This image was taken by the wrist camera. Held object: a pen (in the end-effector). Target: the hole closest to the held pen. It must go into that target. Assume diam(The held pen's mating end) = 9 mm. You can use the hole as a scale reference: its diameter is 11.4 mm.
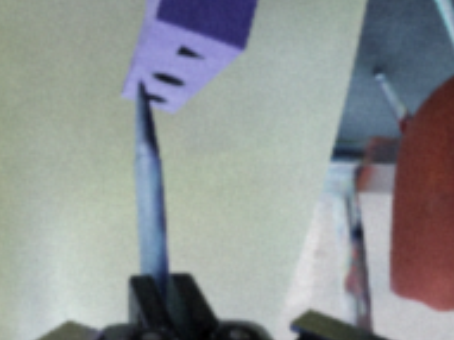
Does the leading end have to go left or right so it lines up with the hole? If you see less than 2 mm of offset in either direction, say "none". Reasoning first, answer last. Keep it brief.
Leading end at (140, 78), hole at (168, 79)
Gap along the axis ≈ 2.8 mm
Pushed straight in, it lands at (142, 70)
Its miss has a component of 27.2 px left
Scale that way ≈ 2.95 px/mm
Offset = 27.2 / 2.95 = 9.2 mm
So: Right
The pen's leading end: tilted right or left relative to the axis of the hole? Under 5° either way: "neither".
Left
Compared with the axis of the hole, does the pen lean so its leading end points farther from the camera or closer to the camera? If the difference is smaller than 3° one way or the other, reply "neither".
Farther
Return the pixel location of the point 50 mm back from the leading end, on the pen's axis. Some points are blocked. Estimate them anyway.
(151, 219)
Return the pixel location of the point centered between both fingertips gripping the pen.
(157, 304)
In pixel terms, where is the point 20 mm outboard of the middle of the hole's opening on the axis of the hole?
(152, 134)
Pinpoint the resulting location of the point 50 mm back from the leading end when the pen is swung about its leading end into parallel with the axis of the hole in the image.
(97, 218)
